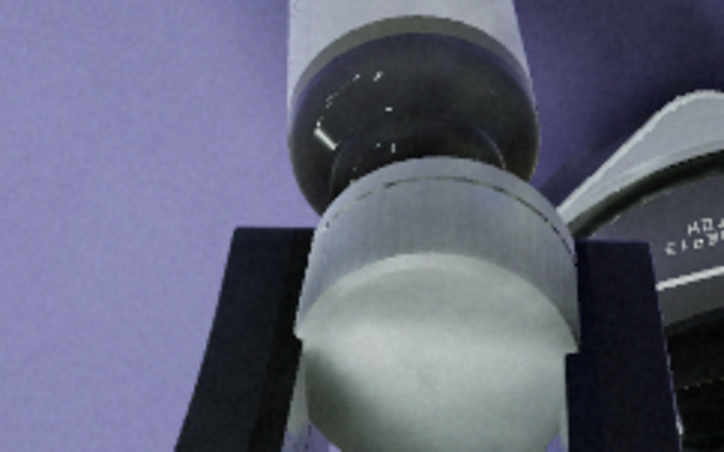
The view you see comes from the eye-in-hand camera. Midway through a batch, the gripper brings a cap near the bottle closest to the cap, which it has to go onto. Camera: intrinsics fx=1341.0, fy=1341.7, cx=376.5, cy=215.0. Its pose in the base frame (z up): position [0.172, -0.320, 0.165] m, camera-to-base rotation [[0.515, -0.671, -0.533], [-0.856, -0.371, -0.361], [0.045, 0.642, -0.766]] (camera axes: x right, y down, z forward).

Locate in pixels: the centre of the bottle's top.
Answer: [421, 214]
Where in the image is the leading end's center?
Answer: [442, 273]
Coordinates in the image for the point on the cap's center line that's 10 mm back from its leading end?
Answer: [437, 347]
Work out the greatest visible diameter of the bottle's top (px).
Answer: 180 px
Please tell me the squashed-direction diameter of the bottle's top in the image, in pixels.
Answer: 137 px
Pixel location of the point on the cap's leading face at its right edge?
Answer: [578, 265]
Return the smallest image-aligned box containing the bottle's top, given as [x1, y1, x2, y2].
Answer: [332, 143, 511, 280]
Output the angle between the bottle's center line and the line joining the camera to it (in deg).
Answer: 40°
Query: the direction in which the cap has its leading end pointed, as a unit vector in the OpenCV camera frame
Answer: [0.08, -0.51, 0.86]
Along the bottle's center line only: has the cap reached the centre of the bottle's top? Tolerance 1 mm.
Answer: No
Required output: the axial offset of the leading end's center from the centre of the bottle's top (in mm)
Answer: 12.7 mm
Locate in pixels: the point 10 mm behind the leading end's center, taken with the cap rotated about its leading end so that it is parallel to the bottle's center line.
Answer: [453, 364]
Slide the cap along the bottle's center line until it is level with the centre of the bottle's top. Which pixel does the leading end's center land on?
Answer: [430, 175]
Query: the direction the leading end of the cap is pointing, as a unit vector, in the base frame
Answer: [-0.07, -0.19, -0.98]
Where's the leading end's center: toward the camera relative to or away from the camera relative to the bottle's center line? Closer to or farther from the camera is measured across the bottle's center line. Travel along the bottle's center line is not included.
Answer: Toward
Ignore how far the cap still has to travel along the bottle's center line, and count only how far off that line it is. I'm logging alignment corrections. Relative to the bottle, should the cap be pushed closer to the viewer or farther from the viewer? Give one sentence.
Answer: It should be pushed farther from the viewer.
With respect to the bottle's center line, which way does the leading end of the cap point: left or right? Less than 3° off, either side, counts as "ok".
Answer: Right
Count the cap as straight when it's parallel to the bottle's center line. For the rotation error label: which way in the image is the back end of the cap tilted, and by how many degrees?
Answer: Left, 6°
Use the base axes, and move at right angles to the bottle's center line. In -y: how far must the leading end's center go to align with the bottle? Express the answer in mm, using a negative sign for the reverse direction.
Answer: +1.7
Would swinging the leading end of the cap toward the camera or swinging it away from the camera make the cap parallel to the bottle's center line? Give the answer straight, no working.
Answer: Toward
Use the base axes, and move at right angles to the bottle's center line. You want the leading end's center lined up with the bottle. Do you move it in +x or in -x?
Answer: -x
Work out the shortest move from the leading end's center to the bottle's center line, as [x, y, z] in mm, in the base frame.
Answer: [-4.1, -1.7, 0.0]
